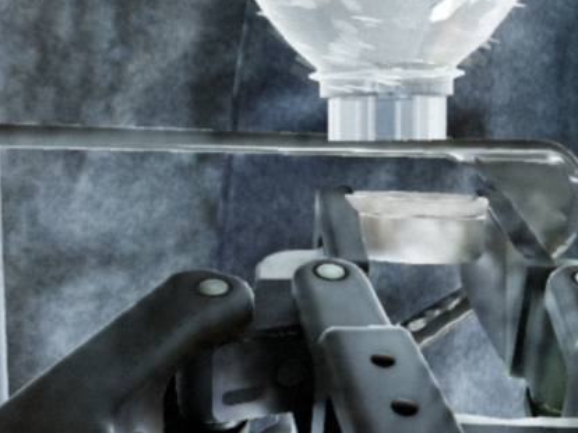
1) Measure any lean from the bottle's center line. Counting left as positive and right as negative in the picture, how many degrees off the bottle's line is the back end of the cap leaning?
2°
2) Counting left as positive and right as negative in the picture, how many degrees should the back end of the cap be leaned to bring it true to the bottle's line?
-2°
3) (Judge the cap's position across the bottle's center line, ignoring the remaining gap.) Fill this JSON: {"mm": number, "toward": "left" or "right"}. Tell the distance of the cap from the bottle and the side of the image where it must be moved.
{"mm": 5.7, "toward": "left"}
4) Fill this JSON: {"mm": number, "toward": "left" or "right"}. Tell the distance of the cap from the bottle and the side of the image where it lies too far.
{"mm": 5.7, "toward": "right"}
